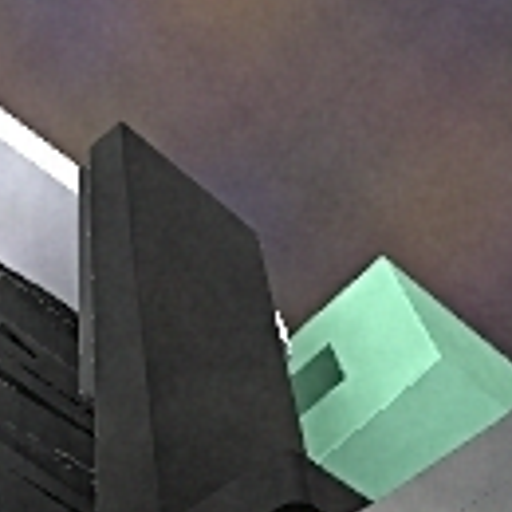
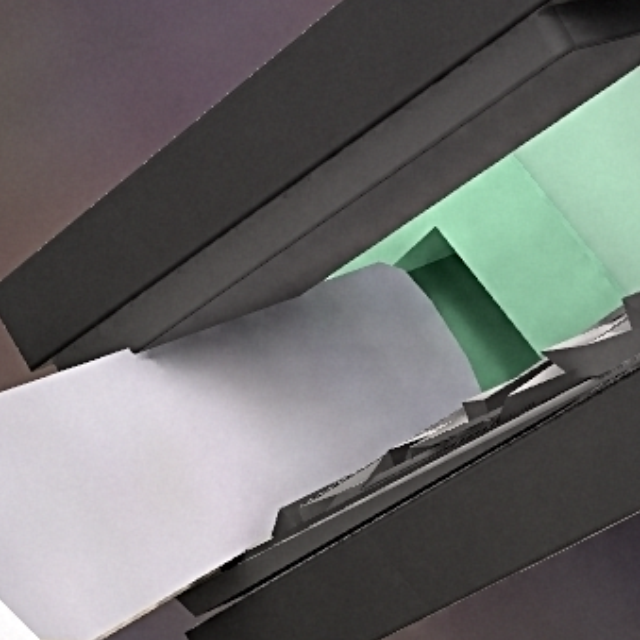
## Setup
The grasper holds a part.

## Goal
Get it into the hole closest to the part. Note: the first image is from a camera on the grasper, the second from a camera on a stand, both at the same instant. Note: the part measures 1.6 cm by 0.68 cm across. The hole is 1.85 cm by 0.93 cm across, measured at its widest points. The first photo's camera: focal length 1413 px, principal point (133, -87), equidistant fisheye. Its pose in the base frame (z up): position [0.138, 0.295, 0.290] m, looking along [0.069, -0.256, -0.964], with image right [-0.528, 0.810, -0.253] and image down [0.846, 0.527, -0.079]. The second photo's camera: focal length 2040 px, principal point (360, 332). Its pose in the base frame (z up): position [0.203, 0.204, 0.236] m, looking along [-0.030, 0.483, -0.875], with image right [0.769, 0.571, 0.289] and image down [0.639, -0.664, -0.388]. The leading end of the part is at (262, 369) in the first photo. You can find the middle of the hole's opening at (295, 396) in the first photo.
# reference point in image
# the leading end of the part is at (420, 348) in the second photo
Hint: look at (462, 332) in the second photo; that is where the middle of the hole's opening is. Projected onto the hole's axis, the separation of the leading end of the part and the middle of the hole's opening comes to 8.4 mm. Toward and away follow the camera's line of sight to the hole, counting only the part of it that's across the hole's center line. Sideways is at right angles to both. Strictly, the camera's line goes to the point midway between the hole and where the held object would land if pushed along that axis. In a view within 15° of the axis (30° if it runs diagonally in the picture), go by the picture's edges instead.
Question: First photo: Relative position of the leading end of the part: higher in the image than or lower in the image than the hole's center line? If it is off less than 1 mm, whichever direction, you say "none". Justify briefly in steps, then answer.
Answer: Leading end at (262, 369), hole at (295, 396)
Gap along the axis ≈ 8.4 mm
Pushed straight in, it lands at (296, 393)
Its miss has a component of 3.6 px toward the top of the picture
Scale that way ≈ 6.26 px/mm
Offset = 3.6 / 6.26 = 0.6 mm
=> none
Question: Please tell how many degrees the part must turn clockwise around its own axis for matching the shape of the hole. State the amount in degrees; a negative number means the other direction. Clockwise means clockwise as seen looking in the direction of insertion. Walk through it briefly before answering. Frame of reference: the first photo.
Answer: Across its leading end, its midline runs from (231, 392) to (294, 345)
Matched to the hole, that would run from (232, 395) to (293, 342)
So it's rolled about 7° clockwise
=> -7
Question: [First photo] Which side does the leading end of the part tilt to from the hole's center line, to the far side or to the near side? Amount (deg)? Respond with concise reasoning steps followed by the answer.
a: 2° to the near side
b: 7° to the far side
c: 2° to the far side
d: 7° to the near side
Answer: If it were straight, the part would be seen about 53° from end-on
It's seen about 51° from end-on
Its tail end leans 53 - 51 = 2° to the near side, so its leading end points to the far side
=> c
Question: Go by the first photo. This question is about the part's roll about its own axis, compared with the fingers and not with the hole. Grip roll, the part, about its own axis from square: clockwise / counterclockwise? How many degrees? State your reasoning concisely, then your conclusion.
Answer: Across its leading end, its midline runs from (231, 392) to (294, 345)
Square in the fingers, that would run from (231, 391) to (294, 346)
So it's rolled about 2° counterclockwise
=> 2° counterclockwise
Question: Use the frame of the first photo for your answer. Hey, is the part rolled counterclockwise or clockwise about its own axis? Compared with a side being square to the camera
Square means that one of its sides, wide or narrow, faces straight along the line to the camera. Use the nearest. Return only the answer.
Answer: clockwise
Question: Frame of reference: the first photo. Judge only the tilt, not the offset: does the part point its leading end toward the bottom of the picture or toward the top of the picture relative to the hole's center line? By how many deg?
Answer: 1° up
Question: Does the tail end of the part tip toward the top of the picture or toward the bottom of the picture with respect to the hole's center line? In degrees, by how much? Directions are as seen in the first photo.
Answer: 1° down
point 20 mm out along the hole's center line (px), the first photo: (211, 337)
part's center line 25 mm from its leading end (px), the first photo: (153, 294)
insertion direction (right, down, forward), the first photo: [0.69, 0.63, 0.36]
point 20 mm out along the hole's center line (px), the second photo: (370, 377)
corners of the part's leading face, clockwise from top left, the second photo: (353, 306), (410, 267), (488, 390), (430, 428)
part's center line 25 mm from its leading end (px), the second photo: (301, 403)
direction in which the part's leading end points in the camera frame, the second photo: [0.40, -0.17, 0.90]
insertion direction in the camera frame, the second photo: [0.44, -0.19, 0.88]
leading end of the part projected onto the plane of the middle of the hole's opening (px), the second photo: (457, 330)
